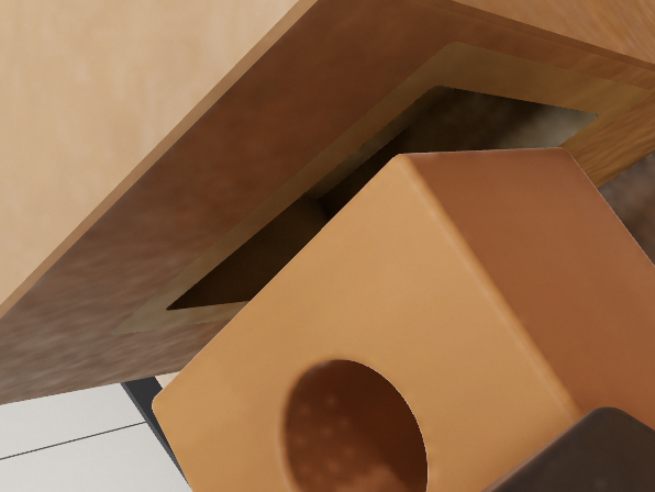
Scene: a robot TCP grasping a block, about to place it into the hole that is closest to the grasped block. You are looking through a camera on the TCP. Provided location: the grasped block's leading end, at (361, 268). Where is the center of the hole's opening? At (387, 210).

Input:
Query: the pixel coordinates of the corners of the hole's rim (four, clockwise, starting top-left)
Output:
(162, 311), (434, 84), (603, 114), (358, 288)
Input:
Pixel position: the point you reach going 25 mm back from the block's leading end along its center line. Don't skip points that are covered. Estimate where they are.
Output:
(462, 432)
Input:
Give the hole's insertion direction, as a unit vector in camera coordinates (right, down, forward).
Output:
[-0.40, -0.85, 0.34]
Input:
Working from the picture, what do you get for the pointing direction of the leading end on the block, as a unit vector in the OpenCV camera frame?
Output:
[-0.53, -0.79, 0.32]
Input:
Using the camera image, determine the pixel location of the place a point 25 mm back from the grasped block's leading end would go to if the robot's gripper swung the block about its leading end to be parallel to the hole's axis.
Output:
(438, 445)
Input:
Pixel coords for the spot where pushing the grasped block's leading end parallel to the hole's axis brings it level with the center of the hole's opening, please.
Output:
(341, 222)
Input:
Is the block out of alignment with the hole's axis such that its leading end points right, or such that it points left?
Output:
left
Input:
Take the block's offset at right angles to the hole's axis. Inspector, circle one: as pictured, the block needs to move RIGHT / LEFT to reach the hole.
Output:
Right
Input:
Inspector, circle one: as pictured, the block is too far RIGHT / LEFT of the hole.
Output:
Left
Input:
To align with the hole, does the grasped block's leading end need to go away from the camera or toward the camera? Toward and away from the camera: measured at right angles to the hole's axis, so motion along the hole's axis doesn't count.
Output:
away
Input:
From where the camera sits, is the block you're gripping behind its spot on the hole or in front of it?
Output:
In front
